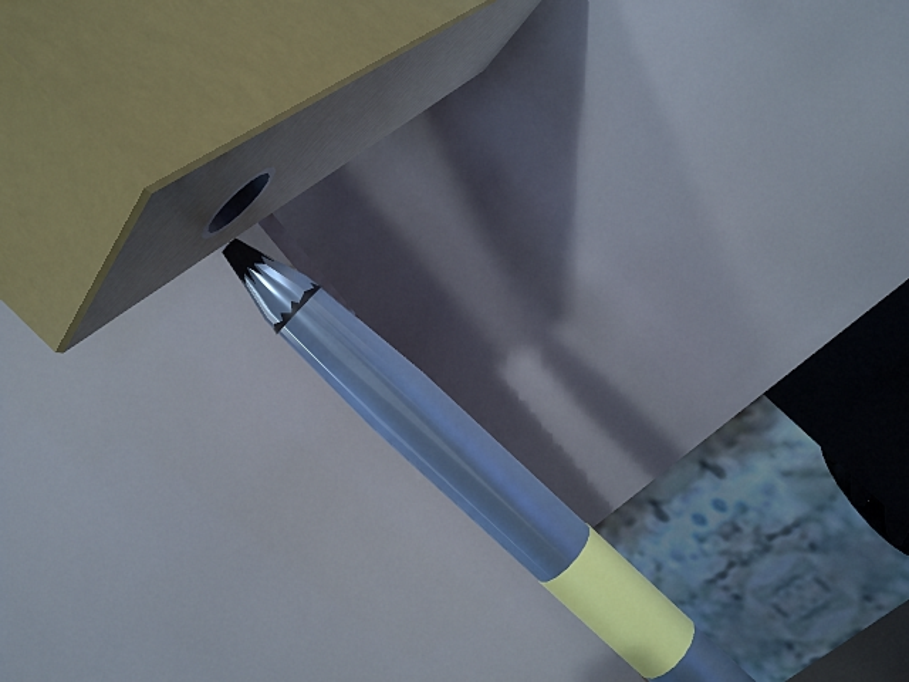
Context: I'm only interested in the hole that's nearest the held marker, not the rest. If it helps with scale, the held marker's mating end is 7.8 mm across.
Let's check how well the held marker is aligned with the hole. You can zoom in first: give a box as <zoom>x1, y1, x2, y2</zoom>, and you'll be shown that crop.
<zoom>80, 110, 450, 480</zoom>
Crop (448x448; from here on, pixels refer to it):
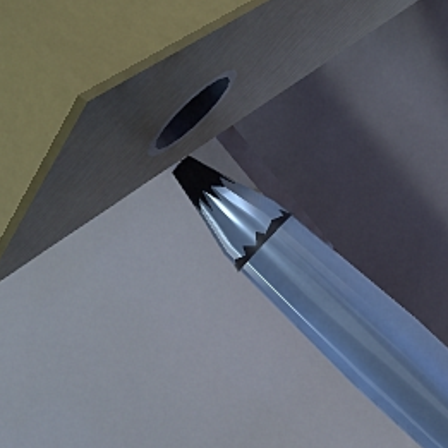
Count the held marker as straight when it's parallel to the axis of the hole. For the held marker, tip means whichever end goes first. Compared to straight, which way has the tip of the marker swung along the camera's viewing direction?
Toward the camera
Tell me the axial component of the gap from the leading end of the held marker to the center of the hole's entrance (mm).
3 mm
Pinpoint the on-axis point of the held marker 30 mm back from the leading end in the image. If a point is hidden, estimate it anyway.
(422, 385)
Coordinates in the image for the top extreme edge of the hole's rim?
(229, 78)
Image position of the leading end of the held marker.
(180, 164)
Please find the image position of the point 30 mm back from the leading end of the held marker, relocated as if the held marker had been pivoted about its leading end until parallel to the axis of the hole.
(415, 397)
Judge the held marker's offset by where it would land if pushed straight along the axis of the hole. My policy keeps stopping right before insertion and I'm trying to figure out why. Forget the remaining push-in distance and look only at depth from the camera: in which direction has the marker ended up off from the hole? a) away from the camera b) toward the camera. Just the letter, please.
b
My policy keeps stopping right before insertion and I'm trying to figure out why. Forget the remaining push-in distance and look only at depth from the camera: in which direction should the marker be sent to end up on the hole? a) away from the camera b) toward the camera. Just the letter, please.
a
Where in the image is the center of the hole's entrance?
(192, 113)
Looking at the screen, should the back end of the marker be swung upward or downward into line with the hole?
downward
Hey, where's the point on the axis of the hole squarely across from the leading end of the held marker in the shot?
(215, 136)
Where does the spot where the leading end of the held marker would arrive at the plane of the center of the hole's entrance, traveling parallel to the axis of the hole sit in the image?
(157, 140)
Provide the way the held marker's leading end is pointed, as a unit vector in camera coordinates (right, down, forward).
[-0.72, -0.68, -0.12]
